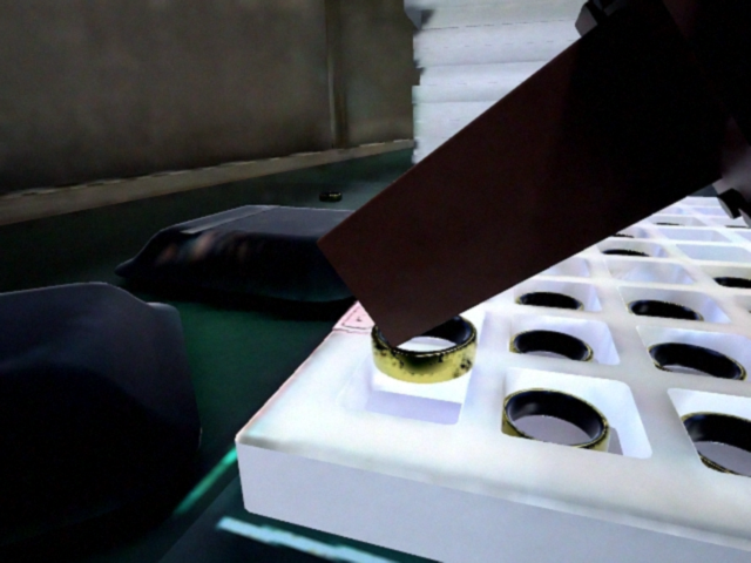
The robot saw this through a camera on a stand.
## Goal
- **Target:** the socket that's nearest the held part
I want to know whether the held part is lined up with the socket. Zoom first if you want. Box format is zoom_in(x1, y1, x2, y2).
zoom_in(290, 233, 620, 563)
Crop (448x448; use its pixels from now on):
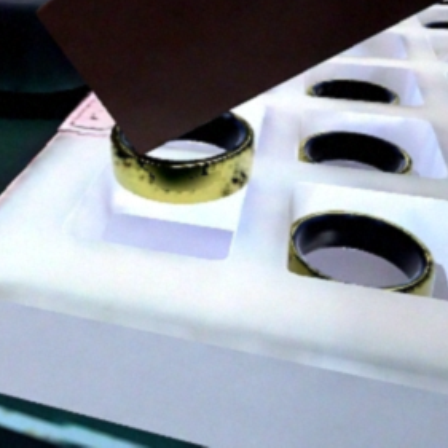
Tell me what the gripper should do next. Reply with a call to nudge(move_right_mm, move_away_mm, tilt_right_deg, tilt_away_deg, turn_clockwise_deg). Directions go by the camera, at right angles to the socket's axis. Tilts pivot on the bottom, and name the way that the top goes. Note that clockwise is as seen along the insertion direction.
nudge(-3.6, 2.8, 2, 1, 0)
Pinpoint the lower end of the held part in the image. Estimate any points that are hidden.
(182, 168)
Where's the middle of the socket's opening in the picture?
(160, 201)
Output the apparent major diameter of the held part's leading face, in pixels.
141
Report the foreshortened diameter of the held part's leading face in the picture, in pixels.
70
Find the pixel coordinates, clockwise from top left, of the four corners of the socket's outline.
(110, 157), (248, 175), (227, 261), (59, 232)
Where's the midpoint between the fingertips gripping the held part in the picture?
(115, 58)
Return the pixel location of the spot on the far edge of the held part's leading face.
(181, 137)
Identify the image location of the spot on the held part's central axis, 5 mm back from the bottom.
(181, 141)
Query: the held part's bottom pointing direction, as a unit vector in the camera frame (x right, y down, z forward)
[0.05, 0.94, 0.34]
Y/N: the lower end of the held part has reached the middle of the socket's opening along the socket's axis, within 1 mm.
No
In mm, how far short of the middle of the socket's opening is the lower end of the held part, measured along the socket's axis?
8 mm
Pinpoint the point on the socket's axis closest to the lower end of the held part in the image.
(160, 160)
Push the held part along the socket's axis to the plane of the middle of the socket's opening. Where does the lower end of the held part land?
(181, 211)
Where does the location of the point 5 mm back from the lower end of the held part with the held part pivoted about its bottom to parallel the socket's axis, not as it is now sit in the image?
(182, 141)
